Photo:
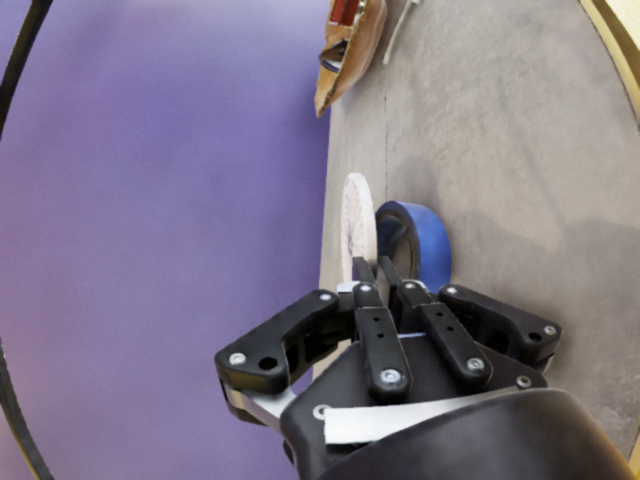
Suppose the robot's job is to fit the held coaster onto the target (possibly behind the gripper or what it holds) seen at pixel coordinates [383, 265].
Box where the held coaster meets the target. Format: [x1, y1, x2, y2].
[230, 80, 540, 390]
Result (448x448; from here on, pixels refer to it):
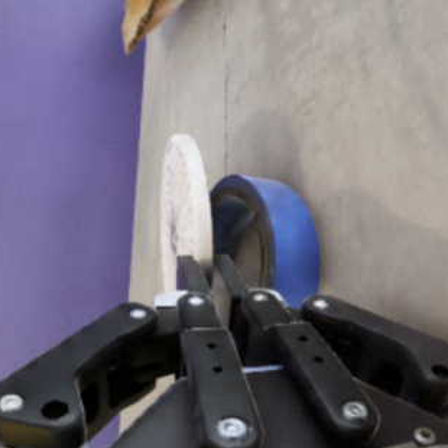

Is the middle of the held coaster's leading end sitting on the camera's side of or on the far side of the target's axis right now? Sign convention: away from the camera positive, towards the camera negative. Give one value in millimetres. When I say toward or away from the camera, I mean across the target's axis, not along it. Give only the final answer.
+4

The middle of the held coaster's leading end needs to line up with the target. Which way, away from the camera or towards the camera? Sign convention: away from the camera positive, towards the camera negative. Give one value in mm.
-4

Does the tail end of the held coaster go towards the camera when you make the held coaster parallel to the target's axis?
Yes

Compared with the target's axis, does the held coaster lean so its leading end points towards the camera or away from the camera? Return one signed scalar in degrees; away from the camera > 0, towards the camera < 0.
-12

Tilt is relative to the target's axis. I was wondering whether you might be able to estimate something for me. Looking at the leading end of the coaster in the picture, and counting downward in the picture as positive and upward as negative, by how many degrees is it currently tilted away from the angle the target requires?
-8°

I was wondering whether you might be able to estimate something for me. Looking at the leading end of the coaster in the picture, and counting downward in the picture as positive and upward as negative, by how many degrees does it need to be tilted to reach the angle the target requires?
+8°

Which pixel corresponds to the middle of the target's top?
(222, 268)

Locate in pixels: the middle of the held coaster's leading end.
(189, 238)

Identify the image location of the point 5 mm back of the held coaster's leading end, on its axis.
(179, 239)

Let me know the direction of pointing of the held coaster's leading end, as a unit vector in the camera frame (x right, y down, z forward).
[1.00, -0.03, 0.06]

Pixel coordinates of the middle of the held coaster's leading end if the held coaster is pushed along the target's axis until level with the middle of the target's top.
(220, 242)
